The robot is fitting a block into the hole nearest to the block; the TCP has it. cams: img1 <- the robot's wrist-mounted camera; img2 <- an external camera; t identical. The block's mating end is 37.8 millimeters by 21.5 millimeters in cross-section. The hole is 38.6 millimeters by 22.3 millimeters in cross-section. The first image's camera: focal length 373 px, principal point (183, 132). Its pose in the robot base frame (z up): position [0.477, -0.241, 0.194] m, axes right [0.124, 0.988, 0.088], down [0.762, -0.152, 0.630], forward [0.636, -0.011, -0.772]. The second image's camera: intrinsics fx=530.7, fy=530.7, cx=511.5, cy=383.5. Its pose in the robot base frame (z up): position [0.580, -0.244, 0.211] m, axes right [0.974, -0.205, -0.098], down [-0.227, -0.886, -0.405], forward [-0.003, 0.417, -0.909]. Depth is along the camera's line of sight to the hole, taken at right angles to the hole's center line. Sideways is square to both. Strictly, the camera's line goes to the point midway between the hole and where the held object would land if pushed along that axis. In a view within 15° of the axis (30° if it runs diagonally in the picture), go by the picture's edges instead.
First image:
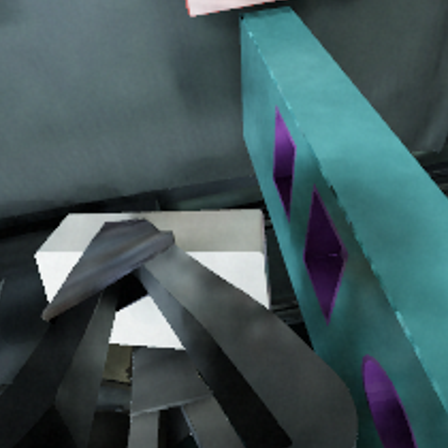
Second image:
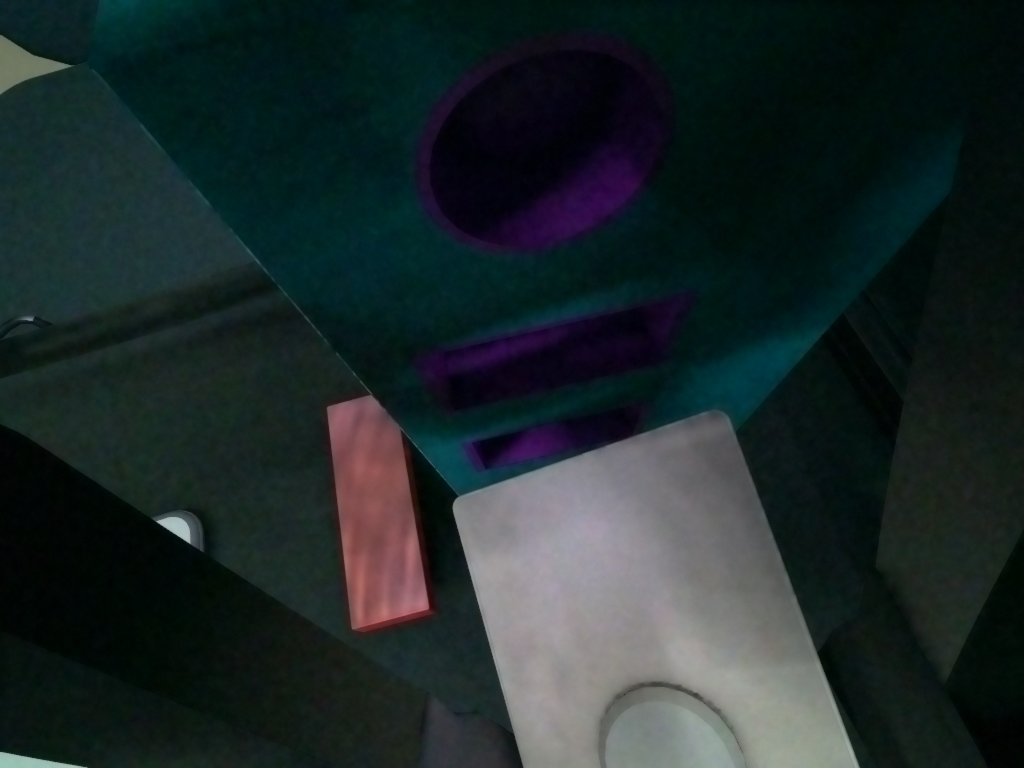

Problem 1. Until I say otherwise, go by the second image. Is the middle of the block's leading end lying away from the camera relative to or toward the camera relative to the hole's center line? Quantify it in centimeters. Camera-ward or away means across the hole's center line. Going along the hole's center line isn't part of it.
toward, 0.41 cm

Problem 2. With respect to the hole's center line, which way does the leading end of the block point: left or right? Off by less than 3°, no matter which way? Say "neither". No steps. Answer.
neither
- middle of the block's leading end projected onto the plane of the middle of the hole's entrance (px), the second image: (565, 346)

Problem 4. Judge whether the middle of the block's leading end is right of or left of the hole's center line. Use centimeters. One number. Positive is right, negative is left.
0.23

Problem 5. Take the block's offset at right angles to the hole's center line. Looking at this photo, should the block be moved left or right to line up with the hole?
It should be moved left.
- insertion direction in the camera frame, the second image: [-0.21, -0.89, 0.42]

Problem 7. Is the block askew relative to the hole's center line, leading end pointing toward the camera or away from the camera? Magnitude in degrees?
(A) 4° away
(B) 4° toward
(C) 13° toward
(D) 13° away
C
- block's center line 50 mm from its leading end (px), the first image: (118, 275)

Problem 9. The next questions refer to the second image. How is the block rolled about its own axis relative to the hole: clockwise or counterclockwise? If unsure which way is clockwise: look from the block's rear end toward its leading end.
counterclockwise
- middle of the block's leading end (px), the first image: (269, 281)
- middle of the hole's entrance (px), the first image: (321, 257)
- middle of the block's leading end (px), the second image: (595, 449)
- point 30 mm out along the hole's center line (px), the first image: (227, 271)
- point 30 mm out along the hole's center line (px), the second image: (605, 543)
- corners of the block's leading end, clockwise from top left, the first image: (266, 211), (271, 301), (273, 356), (268, 254)
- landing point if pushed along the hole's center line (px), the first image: (325, 272)
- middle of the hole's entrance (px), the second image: (554, 360)
